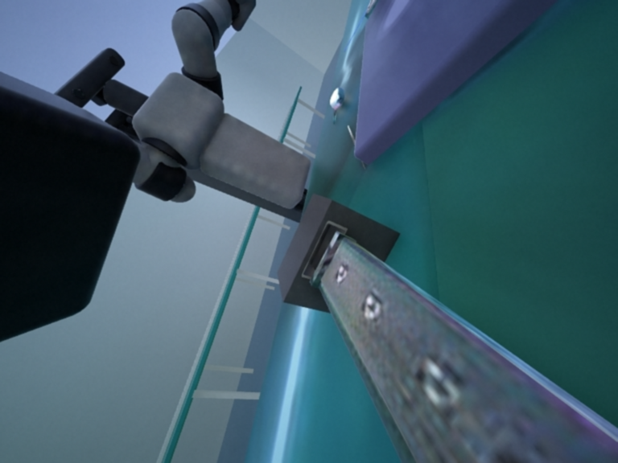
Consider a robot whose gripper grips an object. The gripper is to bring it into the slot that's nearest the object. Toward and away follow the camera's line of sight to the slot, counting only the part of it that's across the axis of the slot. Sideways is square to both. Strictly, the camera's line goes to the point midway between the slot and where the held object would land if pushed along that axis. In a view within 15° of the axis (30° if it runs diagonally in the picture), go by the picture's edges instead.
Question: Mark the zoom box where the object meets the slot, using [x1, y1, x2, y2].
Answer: [250, 110, 590, 450]
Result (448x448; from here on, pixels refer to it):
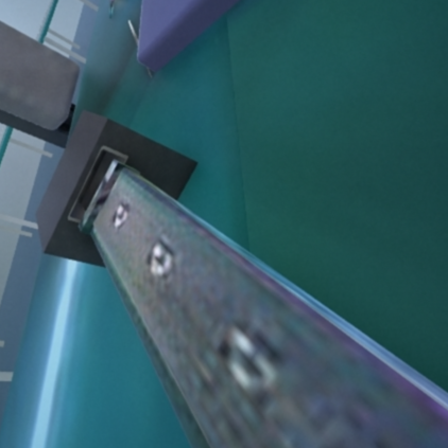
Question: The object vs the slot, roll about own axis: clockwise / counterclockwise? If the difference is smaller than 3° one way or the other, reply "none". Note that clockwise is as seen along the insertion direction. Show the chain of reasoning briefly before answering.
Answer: Across its leading end, its midline runs from (88, 230) to (124, 164)
Matched to the slot, that would run from (89, 230) to (123, 163)
So it's rolled about 2° clockwise
Final answer: none
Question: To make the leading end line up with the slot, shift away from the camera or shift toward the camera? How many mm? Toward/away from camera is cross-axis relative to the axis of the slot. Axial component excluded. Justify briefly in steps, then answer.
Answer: Leading end at (106, 197), slot at (97, 187)
Gap along the axis ≈ 5.9 mm
Pushed straight in, it lands at (102, 193)
Its miss has a component of 7.2 px away from the camera
Scale that way ≈ 1.62 px/mm
Offset = 7.2 / 1.62 = 4.4 mm
Final answer: Toward, 4.4 mm
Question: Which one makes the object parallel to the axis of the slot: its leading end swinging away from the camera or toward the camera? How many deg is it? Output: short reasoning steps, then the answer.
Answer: If it were straight, the object would be seen about 33° from end-on
It's seen about 31° from end-on
Its back end leans 33 - 31 = 2° toward the camera, so its leading end points away from the camera
Final answer: Toward, 2°
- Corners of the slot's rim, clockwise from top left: (102, 148), (125, 158), (93, 223), (69, 216)
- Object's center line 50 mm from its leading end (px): (155, 261)
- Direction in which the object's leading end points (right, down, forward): [-0.21, -0.26, 0.94]
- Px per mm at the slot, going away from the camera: 1.6
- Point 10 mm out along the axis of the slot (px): (104, 195)
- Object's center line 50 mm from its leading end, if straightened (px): (162, 263)
